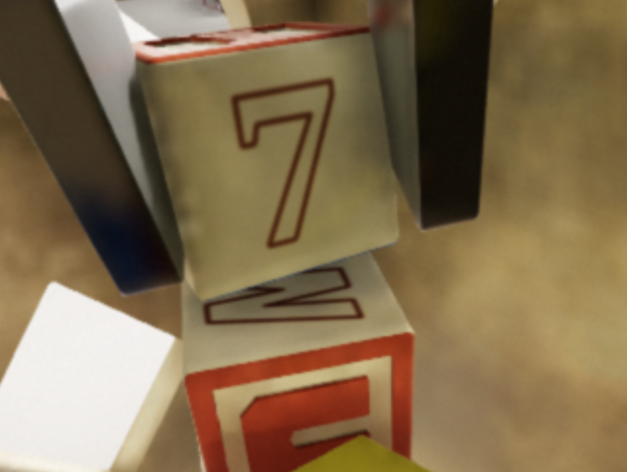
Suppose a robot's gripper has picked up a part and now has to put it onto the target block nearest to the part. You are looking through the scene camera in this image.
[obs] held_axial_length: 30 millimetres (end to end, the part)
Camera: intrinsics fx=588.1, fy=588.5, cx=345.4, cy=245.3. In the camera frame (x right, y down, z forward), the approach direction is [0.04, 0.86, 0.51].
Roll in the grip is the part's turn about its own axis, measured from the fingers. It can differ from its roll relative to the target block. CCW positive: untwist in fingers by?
-19°
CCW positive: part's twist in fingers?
+19°
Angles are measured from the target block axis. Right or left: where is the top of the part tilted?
left
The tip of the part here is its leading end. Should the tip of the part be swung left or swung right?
It should be swung left.
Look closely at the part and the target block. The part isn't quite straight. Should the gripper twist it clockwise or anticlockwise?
clockwise
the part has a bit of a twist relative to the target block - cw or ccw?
ccw
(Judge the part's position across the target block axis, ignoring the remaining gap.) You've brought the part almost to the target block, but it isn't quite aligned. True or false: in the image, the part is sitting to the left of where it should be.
True
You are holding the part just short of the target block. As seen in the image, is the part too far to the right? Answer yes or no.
No
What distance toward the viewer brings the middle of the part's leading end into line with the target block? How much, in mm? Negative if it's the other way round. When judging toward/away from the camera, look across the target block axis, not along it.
10
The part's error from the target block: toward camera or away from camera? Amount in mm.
Away from camera, 10 mm.
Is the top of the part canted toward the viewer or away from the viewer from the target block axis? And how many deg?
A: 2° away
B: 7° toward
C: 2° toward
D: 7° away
D
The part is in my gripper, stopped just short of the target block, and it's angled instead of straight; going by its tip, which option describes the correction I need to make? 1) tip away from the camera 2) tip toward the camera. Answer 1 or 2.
1
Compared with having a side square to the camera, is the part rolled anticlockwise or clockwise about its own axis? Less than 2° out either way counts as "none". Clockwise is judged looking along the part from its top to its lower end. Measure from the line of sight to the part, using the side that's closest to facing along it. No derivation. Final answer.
anticlockwise
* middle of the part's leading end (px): (270, 237)
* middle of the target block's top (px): (285, 287)
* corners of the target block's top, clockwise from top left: (179, 251), (358, 223), (417, 332), (179, 377)
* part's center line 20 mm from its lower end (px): (249, 110)
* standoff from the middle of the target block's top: 3 mm
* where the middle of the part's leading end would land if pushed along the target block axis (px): (272, 253)
